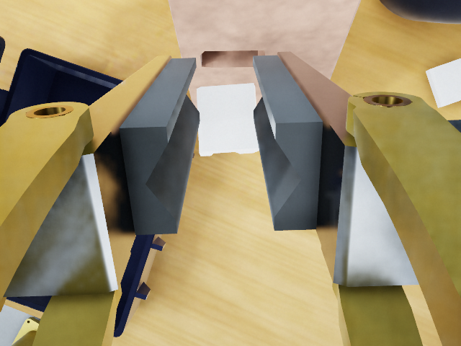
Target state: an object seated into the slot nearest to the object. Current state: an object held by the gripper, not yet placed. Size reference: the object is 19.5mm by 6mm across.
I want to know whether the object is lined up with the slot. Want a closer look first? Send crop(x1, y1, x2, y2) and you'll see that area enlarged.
crop(80, 0, 330, 250)
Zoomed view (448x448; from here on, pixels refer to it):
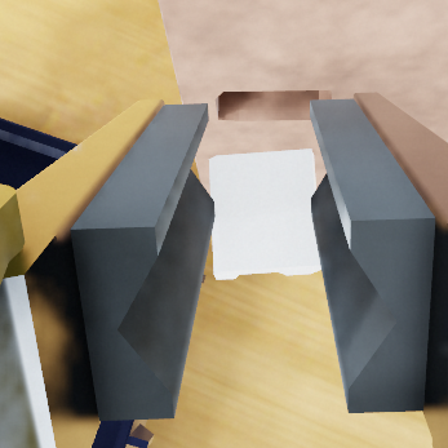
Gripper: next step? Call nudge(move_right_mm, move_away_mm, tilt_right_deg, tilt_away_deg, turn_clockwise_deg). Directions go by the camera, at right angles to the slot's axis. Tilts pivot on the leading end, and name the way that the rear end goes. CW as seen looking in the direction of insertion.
nudge(2.5, 10.6, -3, -7, 2)
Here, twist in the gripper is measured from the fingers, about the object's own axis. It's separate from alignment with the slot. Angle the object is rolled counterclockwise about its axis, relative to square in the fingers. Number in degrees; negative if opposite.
2
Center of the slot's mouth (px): (274, 106)
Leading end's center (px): (261, 158)
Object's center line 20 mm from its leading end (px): (267, 262)
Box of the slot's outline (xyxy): [215, 90, 332, 121]
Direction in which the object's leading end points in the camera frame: [-0.06, -0.98, 0.20]
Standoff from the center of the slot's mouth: 18.4 mm
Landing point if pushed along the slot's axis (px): (261, 75)
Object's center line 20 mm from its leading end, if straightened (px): (261, 258)
